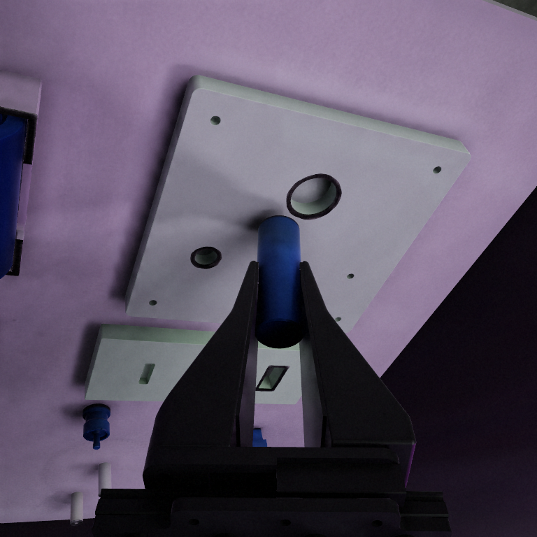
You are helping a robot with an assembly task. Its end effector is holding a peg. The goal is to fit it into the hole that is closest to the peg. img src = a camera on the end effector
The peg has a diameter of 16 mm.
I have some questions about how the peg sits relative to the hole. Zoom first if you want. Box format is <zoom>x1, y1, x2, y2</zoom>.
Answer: <zoom>190, 150, 400, 360</zoom>
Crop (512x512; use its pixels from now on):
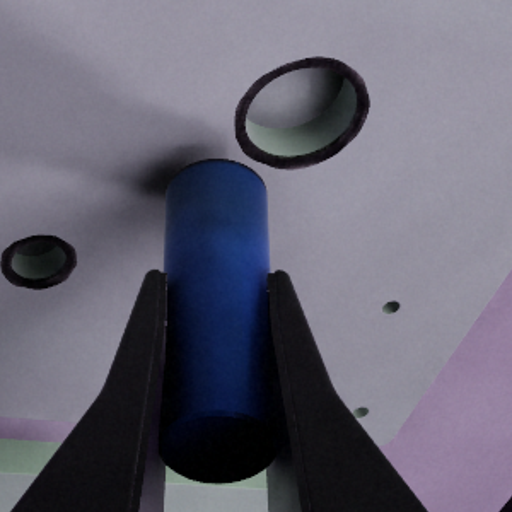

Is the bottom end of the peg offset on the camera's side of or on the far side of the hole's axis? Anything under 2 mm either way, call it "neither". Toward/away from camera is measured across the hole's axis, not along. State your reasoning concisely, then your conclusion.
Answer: Leading end at [216, 194], hole at [301, 114]
Gap along the axis ≈ 5.6 mm
Pushed straight in, it lands at [208, 171]
Its miss has a component of 20.8 px away from the camera
Scale that way ≈ 4.67 px/mm
Offset = 20.8 / 4.67 = 4.5 mm
Final answer: far side

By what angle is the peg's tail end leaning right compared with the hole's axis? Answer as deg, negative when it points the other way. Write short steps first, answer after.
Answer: Leading end at [216, 194]
30 mm back along its center line: [217, 338]
If it were straight, that would be at [261, 334]
The difference has a component of 42.3 px left
At about 7.01 px/mm, that's 42.3 / 7.01 = 6.0 mm
Its tail end leans asin(6.0 / 30) = 12° that way, so its leading end points right
Final answer: -12
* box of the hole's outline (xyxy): [245, 67, 357, 159]
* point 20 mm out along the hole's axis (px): [336, 199]
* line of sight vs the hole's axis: 42°
